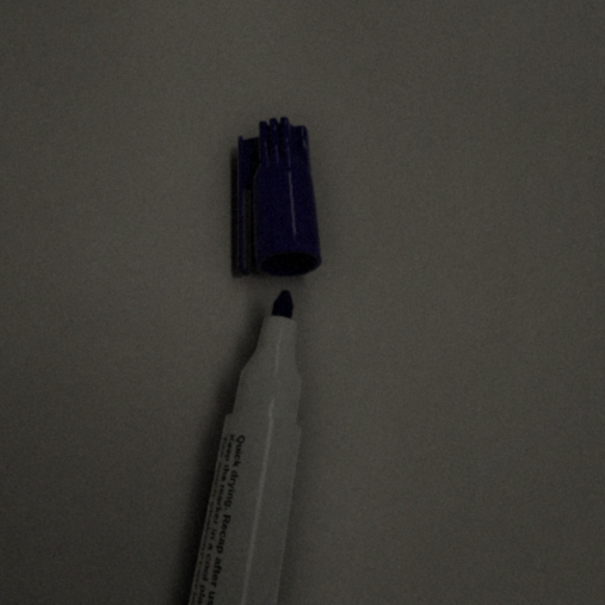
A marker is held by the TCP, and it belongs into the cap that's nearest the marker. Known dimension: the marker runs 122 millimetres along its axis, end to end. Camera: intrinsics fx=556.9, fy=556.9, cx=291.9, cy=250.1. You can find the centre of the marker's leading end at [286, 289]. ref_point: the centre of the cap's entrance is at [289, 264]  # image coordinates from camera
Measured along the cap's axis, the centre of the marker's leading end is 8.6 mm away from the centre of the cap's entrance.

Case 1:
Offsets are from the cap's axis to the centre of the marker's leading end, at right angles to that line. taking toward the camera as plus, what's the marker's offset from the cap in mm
+6 mm

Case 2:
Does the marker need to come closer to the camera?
No.

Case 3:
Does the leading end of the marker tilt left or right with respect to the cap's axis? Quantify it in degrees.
12.5° right

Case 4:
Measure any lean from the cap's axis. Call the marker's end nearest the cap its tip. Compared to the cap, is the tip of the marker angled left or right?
Right.

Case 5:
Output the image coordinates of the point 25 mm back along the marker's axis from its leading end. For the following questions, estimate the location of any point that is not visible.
[266, 404]

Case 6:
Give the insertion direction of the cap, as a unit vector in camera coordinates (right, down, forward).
[-0.07, -0.90, 0.43]

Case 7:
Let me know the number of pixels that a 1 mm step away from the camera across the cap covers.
1.7

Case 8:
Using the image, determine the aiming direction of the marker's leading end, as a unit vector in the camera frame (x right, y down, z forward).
[0.15, -0.88, 0.45]

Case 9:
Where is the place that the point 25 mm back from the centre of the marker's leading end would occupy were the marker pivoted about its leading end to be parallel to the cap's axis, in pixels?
[293, 406]

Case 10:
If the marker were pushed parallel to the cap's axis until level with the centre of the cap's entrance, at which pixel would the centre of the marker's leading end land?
[283, 254]
